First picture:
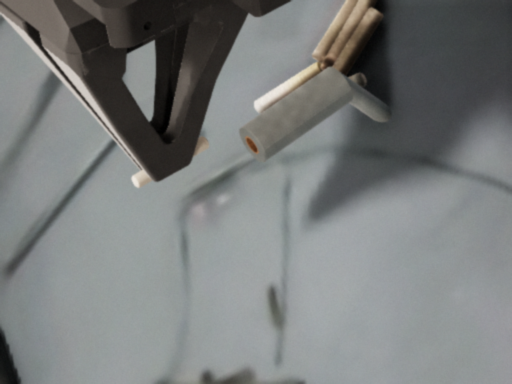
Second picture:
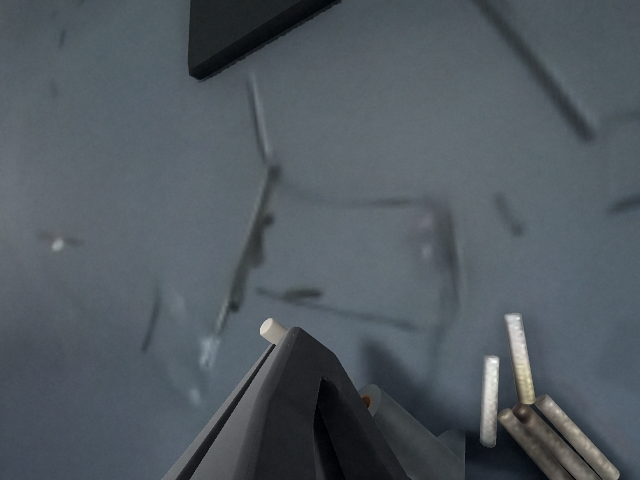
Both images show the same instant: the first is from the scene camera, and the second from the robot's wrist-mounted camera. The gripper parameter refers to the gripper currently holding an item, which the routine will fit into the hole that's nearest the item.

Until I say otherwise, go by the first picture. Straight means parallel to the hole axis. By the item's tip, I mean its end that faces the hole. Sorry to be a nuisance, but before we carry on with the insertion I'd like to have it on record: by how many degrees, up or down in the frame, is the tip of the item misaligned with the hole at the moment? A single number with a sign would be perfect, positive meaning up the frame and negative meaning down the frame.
-4°
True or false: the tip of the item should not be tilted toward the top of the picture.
False
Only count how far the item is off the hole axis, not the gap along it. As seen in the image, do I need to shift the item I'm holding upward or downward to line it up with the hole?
downward
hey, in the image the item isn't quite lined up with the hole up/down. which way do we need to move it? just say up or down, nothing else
down
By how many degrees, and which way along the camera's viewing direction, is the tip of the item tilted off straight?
4° away from the camera
